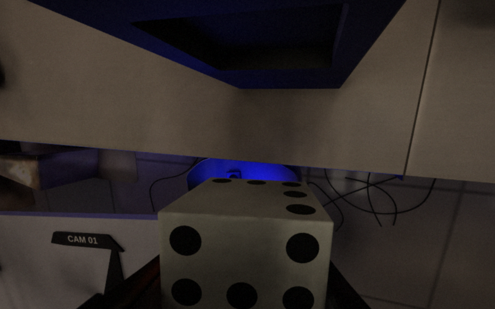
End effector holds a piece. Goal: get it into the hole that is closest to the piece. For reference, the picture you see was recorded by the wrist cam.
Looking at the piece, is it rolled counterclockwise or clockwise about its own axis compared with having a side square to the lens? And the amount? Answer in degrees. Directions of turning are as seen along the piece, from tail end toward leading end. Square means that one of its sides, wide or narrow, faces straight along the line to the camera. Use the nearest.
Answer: Counterclockwise, 5.1°
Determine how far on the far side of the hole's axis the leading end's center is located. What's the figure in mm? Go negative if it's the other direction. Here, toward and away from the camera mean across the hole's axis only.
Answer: -5.8
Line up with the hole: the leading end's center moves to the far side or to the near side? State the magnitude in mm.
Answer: Far side, 5.8 mm
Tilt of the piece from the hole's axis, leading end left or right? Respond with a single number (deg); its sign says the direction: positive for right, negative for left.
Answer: 1.1
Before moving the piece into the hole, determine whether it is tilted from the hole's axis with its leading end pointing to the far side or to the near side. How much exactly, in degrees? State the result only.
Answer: Far side, 4.5°
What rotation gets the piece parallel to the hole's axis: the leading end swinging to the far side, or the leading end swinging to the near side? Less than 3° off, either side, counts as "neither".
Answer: Near side
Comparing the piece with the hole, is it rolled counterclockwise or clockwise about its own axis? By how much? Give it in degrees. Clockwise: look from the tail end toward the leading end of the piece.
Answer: Clockwise, 11.0°
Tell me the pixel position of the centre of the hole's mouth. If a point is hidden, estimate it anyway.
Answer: [256, 51]
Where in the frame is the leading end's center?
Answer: [253, 191]
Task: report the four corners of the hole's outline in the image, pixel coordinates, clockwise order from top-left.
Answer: [126, 22], [350, 2], [331, 67], [219, 70]
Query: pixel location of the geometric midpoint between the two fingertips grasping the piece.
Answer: [252, 244]
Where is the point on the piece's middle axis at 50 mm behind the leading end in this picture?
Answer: [249, 288]
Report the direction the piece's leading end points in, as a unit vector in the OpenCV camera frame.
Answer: [0.04, -0.98, -0.17]
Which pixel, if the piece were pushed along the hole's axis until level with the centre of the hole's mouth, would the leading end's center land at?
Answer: [255, 46]
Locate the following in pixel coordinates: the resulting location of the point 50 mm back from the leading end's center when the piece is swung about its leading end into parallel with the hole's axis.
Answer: [251, 282]
